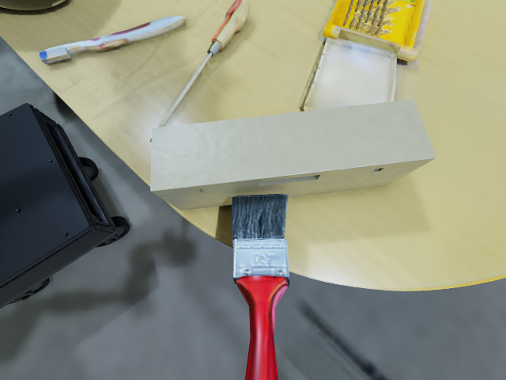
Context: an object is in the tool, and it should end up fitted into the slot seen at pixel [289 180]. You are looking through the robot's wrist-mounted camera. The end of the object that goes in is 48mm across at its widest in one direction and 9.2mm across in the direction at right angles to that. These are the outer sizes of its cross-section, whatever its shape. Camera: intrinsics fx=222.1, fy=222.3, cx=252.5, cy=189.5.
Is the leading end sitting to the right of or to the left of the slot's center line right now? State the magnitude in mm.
26.0 mm left

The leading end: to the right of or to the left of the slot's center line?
left

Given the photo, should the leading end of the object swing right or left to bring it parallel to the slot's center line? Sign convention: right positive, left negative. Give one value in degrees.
-3.5

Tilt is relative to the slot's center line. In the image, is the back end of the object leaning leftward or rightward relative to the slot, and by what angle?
Leftward, 3.5°

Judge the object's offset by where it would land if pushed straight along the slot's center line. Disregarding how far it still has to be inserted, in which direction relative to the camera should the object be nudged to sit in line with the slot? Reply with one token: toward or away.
toward

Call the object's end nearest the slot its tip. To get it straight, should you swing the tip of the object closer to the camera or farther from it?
closer

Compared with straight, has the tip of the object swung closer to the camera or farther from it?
farther
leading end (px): (260, 197)
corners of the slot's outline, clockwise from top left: (259, 181), (320, 174), (317, 179), (258, 186)
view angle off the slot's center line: 71.5°
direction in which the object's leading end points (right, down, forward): [0.01, -0.77, 0.64]
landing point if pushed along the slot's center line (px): (259, 189)
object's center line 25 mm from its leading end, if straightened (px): (264, 226)
